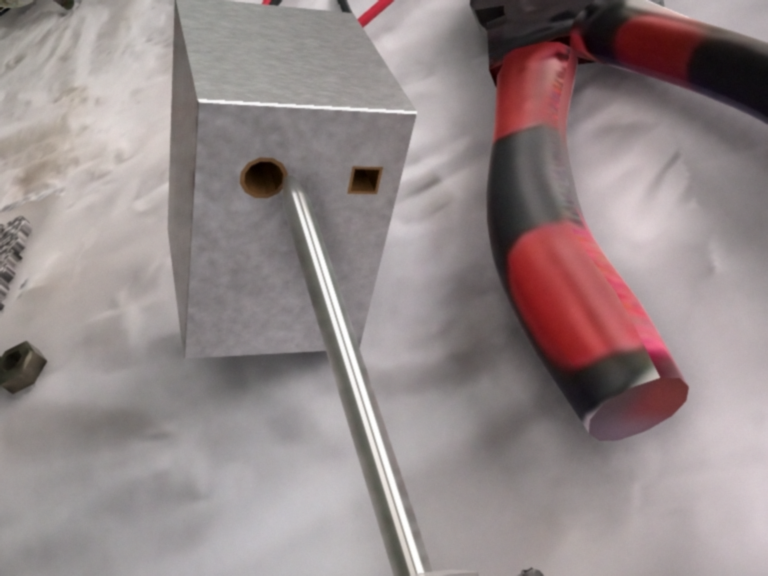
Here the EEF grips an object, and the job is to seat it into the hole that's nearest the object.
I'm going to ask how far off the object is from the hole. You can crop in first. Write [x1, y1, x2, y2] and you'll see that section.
[180, 130, 360, 310]
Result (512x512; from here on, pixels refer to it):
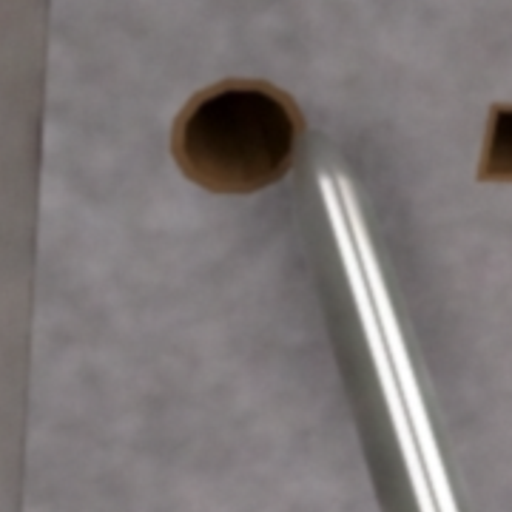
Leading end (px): (310, 142)
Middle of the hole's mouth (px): (238, 137)
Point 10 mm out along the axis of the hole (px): (265, 224)
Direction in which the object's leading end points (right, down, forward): [-0.28, -0.75, 0.59]
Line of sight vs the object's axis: 43.8°
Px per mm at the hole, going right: 15.5
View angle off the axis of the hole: 33.3°
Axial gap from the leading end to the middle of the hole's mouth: 3.0 mm
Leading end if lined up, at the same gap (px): (246, 162)
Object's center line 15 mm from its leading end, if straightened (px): (358, 279)

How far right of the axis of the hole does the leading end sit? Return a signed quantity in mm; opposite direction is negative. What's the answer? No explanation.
4.3

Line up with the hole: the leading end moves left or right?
Left

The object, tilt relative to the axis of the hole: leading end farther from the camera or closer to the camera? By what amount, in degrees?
9.8° closer

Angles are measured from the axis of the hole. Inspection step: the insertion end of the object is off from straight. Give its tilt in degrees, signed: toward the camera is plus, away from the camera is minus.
9.8°
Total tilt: 9.9°
